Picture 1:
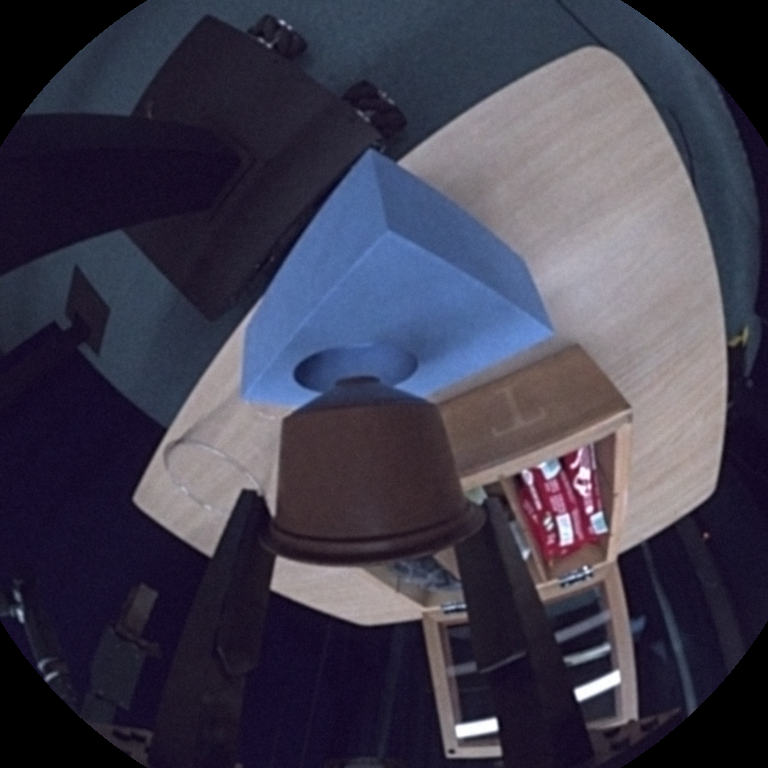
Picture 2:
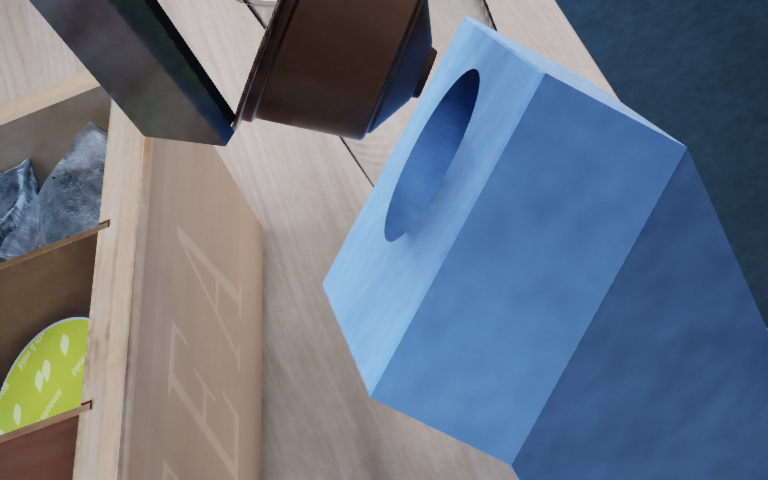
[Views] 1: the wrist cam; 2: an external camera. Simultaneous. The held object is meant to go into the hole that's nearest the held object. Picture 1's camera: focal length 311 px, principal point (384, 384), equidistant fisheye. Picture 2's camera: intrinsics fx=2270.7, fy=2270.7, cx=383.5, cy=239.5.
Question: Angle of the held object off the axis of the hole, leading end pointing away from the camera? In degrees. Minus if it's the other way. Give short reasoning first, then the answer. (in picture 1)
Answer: If it were straight, the held object would be seen about 69° from end-on
It's seen about 79° from end-on
Its tail end leans 79 - 69 = 10° farther from the camera, so its leading end points closer to the camera
=> -10

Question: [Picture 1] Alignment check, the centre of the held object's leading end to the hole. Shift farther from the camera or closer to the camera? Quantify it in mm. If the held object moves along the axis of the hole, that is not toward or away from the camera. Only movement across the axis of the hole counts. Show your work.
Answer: Picture 1: leading end at (357, 380), hole at (356, 373)
Picture 2: leading end at (428, 74), hole at (431, 155)
Let g be the gap along the axis, d the offset away from picture 1's camera, and s the offset to the right in picture 1
s ≈ 0.2 mm
In picture 1 it looks 1.6 mm out along the axis: 0.92 g + 0.38 d = 1.6
In picture 2 it looks -15.3 mm across the axis (down is positive): 0.5 d + 0.86 s = -15.3
Solving: g = 14.5 mm, d = -30.9 mm
=> farther, 30.9 mm
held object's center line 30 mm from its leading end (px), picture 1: (369, 502)
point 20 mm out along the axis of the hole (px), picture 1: (361, 428)
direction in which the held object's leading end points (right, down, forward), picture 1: [-0.10, -0.98, 0.16]
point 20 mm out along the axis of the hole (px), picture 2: (355, 116)
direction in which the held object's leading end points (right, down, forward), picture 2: [0.93, 0.37, 0.04]
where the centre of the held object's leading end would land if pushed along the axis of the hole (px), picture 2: (485, 104)
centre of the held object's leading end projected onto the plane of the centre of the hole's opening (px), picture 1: (352, 329)

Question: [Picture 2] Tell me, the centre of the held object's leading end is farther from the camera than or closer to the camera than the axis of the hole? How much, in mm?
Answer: closer, 26.4 mm
